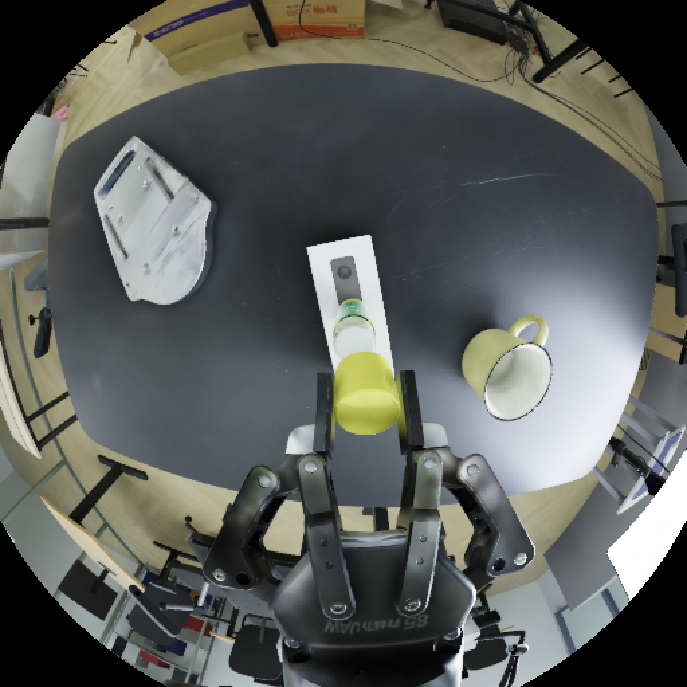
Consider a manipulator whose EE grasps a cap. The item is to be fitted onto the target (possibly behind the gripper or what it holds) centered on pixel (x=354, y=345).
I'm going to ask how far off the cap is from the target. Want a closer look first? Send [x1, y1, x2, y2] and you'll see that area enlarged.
[280, 270, 430, 420]
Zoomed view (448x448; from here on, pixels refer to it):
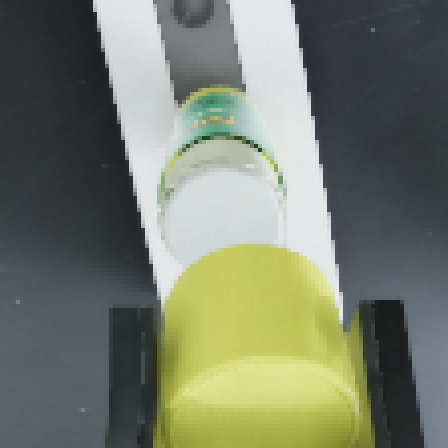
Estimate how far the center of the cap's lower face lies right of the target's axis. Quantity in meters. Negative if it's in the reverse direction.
+0.0039
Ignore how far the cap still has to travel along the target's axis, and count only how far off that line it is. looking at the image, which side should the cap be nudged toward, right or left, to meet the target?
left
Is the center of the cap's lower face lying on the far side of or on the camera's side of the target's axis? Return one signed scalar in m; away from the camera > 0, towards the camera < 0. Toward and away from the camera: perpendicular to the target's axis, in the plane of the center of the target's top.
+0.0080
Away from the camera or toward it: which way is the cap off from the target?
away
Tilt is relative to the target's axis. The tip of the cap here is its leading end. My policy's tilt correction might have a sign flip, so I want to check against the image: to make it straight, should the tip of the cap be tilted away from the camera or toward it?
The tip should be tilted away from the camera.
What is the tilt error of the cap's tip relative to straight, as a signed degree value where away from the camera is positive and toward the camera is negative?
-14°
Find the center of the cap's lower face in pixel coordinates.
(250, 314)
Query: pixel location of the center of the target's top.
(223, 227)
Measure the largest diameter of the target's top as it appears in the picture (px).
122
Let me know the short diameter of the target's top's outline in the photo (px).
114
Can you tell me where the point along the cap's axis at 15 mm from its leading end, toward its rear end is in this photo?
(256, 370)
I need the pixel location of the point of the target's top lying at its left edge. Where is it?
(162, 231)
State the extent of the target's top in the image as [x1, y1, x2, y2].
[161, 167, 284, 283]
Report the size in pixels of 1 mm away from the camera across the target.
4.6
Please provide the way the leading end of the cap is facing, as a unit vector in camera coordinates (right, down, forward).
[0.00, -0.52, 0.85]
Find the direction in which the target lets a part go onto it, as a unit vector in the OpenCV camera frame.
[0.03, -0.29, 0.96]
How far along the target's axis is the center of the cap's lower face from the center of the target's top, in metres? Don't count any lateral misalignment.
Can't tell exactly from this far: about 0.0230 to 0.0400 m. A closer look would settle it.
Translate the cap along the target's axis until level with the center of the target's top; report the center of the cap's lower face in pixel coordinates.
(244, 262)
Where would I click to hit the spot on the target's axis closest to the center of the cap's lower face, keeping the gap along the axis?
(224, 273)
